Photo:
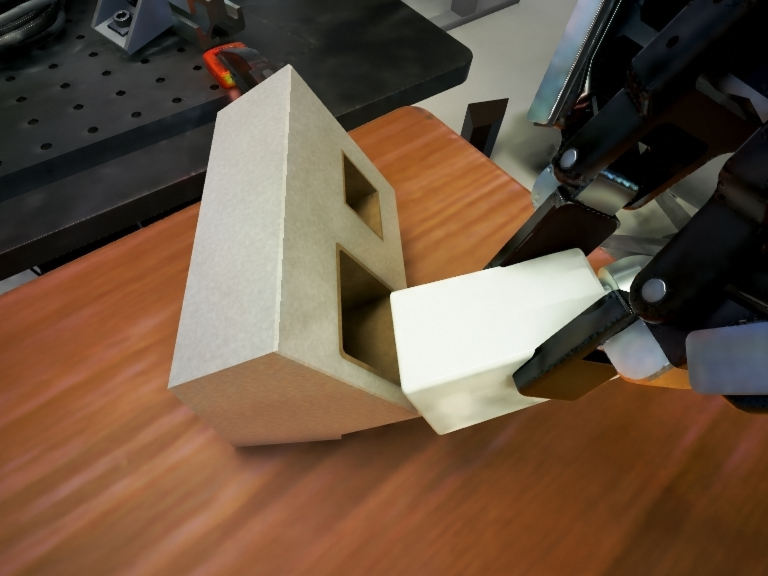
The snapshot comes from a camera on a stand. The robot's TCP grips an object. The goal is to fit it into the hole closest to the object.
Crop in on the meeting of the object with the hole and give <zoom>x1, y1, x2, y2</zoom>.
<zoom>298, 106, 768, 576</zoom>
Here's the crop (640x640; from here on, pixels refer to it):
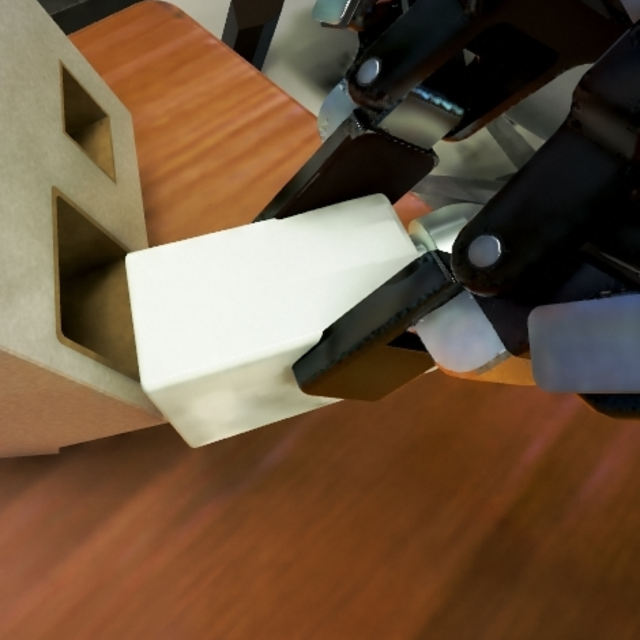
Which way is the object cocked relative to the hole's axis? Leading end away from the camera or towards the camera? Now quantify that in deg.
10 degrees towards
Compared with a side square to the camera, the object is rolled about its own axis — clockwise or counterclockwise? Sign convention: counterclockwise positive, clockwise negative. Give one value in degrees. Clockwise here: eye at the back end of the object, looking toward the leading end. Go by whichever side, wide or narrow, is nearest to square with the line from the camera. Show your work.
Across its leading end, its midline runs from (147, 292) to (168, 424)
Square to the camera, that would run from (136, 280) to (178, 428)
So it's rolled about 31° clockwise
So: -31
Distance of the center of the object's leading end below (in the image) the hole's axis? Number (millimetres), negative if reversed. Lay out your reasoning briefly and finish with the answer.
Leading end at (157, 352), hole at (101, 288)
Gap along the axis ≈ 9.3 mm
Pushed straight in, it lands at (122, 362)
Its miss has a component of 77.1 px down in the image
Scale that way ≈ 4.18 px/mm
Offset = 77.1 / 4.18 = 18.4 mm
So: +18.4
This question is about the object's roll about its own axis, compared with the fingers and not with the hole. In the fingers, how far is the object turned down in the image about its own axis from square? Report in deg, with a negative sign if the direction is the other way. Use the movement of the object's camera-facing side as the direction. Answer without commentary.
-2
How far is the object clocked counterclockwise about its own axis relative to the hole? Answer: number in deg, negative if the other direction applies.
-8
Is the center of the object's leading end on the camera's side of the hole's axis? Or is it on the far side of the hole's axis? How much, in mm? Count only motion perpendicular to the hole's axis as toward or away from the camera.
0.8 mm to the camera's side
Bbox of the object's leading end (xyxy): [122, 252, 191, 451]
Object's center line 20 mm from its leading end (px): (240, 329)
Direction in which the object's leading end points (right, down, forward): [-0.92, 0.31, 0.23]
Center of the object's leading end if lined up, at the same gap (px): (134, 276)
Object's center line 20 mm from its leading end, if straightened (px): (238, 329)
